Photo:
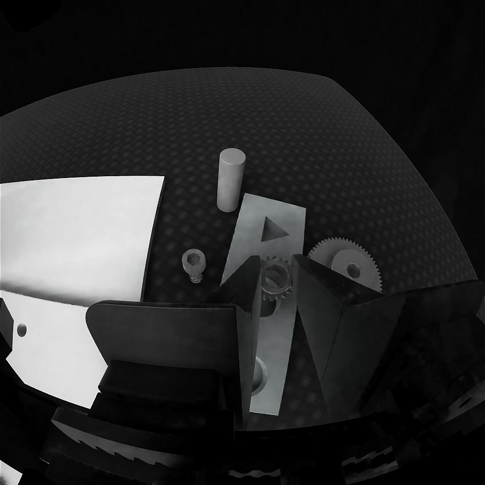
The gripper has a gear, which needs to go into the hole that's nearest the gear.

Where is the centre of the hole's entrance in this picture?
(260, 296)
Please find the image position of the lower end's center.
(271, 279)
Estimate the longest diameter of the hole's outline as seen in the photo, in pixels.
43 px
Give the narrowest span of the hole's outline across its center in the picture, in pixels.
40 px
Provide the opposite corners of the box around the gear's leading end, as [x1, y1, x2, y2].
[250, 259, 292, 301]
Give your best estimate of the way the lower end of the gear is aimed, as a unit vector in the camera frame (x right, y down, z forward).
[0.01, 0.23, 0.97]
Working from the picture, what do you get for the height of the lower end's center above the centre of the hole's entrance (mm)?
10 mm
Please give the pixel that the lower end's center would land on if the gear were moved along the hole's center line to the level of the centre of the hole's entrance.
(267, 286)
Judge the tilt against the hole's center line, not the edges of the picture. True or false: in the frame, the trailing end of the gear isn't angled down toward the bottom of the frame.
False
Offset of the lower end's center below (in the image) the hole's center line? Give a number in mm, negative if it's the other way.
-6
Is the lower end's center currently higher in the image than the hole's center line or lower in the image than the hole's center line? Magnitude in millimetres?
higher, 6 mm
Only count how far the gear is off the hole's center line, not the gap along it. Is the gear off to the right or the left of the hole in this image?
The right
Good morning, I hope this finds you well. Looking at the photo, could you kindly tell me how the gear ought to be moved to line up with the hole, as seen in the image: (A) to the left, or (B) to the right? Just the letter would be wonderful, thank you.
A
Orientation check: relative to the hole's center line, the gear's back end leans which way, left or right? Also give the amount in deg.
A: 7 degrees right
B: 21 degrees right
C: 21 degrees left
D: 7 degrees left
D
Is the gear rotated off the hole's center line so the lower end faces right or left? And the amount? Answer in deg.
right, 7 degrees
